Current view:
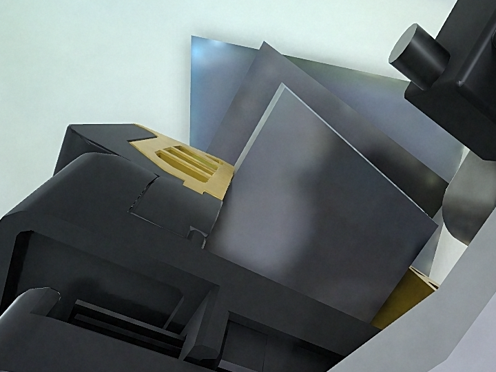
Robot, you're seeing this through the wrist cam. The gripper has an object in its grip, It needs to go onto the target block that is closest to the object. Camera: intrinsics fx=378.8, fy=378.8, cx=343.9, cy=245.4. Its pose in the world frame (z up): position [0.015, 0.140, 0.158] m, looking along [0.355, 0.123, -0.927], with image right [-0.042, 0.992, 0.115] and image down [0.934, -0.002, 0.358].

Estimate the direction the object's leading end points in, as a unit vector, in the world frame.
[-0.09, -0.07, -0.99]

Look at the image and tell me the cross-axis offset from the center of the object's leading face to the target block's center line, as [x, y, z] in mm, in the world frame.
[-9.7, 4.7, 0.0]

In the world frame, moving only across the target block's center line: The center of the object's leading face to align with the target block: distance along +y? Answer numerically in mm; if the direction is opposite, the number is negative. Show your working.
Move right ≈ 6.3 mm, along [-0.17, 0.98, 0.00]
Move farther from the camera ≈ -8.7 mm, along [0.98, 0.17, 0.00]
y: 6.3 × 0.98 + -8.7 × 0.17 = 4.7 mm
Answer: 4.7

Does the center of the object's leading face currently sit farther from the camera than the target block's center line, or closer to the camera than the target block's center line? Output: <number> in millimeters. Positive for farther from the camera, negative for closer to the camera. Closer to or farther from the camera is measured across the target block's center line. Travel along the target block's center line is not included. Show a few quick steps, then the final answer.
Leading end at (309,224), target block at (321,195)
Gap along the axis ≈ 8.1 mm
Pushed straight on, it lands at (309,218)
Its miss has a component of 21.1 px farther from the camera
Scale that way ≈ 2.42 px/mm
Offset = 21.1 / 2.42 = 8.7 mm
Answer: 8.7

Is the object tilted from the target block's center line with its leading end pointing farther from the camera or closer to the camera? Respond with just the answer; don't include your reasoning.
Closer
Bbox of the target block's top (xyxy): [172, 40, 460, 312]
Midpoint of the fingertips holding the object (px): (311,225)
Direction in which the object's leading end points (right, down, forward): [-0.18, -0.44, 0.88]
